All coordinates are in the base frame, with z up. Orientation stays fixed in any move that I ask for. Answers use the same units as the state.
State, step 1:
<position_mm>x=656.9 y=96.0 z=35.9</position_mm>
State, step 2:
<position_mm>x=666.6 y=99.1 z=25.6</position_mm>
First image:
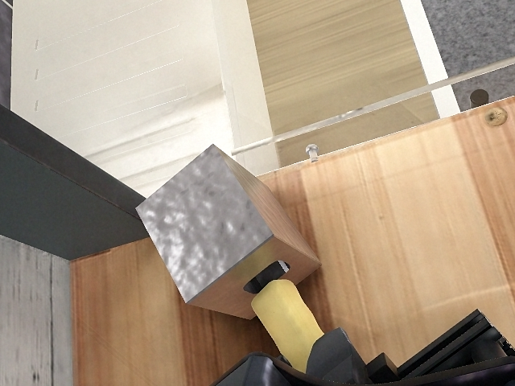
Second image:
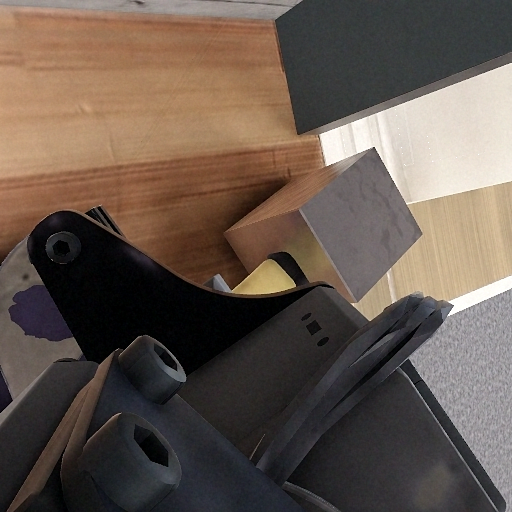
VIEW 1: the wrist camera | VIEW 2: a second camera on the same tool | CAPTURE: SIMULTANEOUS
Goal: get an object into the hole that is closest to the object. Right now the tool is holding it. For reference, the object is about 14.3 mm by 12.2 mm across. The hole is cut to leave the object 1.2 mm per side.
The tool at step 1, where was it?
x=656.9 y=96.0 z=35.9
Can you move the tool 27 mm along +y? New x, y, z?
x=666.6 y=126.1 z=25.6
